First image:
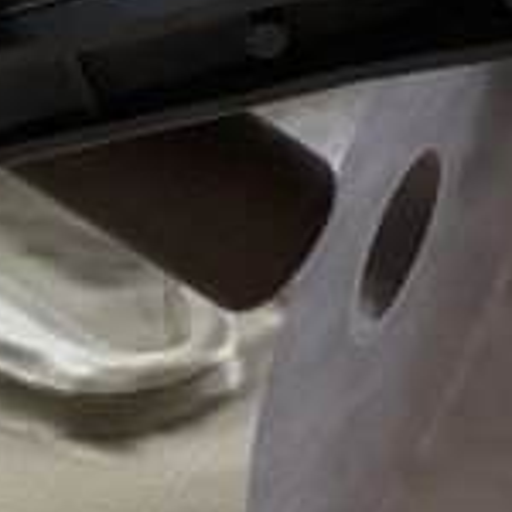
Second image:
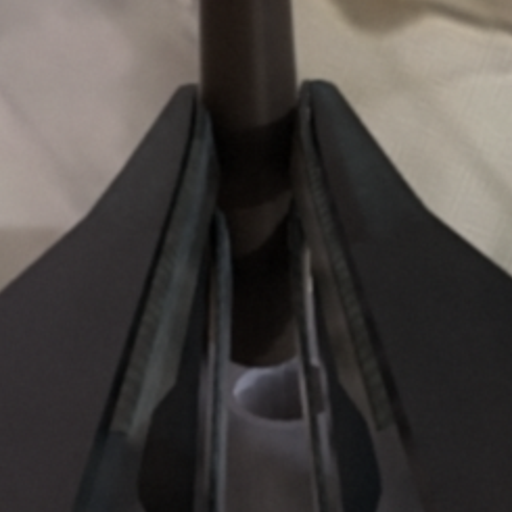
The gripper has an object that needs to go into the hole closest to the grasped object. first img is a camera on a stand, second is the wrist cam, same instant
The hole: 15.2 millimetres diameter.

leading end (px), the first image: (291, 244)
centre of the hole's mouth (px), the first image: (398, 238)
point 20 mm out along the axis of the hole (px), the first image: (161, 145)
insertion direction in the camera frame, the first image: [0.85, 0.35, 0.41]
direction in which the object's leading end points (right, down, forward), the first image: [0.72, 0.51, 0.48]
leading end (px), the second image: (260, 339)
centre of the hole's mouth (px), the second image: (286, 389)
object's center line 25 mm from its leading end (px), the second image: (254, 209)
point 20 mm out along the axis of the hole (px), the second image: (283, 279)
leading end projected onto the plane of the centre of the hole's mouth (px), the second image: (262, 382)
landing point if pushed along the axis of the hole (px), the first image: (388, 281)
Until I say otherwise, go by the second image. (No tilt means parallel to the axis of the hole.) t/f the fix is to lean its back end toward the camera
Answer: false
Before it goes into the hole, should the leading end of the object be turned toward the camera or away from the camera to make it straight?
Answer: toward
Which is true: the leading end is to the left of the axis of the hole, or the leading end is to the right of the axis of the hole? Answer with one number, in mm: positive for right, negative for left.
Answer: -3.5
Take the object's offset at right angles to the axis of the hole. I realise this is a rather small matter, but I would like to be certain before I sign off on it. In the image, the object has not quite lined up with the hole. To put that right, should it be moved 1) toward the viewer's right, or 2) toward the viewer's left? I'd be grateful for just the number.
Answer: 1
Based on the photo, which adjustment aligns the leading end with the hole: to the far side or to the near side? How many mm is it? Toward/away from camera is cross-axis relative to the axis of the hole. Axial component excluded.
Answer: 2.2 mm to the near side
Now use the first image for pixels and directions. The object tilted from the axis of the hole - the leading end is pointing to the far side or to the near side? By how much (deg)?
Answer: 6 deg to the far side
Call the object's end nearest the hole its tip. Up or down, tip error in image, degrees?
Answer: Down 11°
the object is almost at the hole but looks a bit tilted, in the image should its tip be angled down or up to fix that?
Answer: its tip should be angled up.
